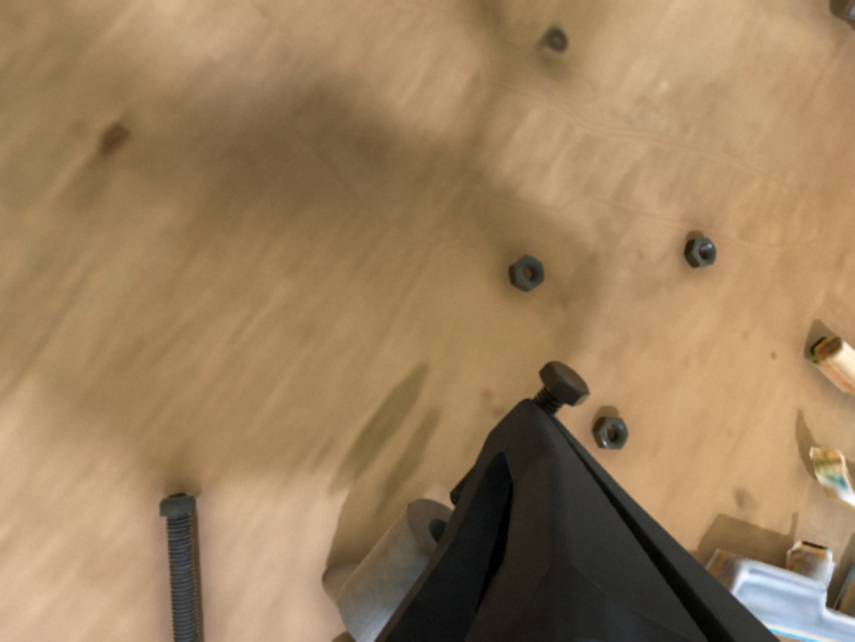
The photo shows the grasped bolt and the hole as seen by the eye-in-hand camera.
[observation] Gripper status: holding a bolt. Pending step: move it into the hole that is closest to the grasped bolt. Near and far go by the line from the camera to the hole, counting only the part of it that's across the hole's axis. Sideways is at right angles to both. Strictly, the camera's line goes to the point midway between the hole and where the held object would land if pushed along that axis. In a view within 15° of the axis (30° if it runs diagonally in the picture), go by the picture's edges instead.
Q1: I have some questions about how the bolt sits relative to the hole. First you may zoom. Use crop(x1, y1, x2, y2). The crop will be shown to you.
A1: crop(370, 440, 510, 580)
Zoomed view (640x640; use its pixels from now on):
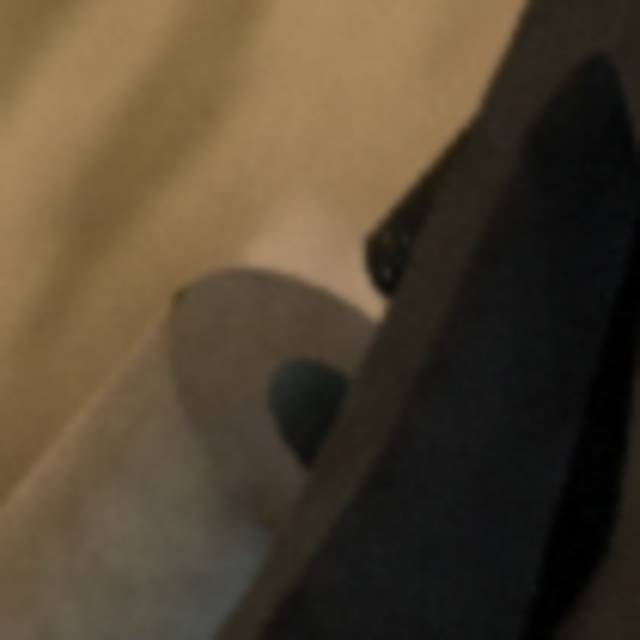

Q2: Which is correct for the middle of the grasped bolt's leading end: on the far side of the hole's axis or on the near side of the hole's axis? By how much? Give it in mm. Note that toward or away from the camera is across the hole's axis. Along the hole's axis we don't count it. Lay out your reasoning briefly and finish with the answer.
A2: Leading end at (405, 281), hole at (343, 432)
Gap along the axis ≈ 5.0 mm
Pushed straight in, it lands at (349, 346)
Its miss has a component of 66.8 px to the far side
Scale that way ≈ 10.63 px/mm
Offset = 66.8 / 10.63 = 6.3 mm
Final answer: Far side, 6.3 mm
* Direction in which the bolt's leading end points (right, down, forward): [-0.55, 0.75, 0.38]
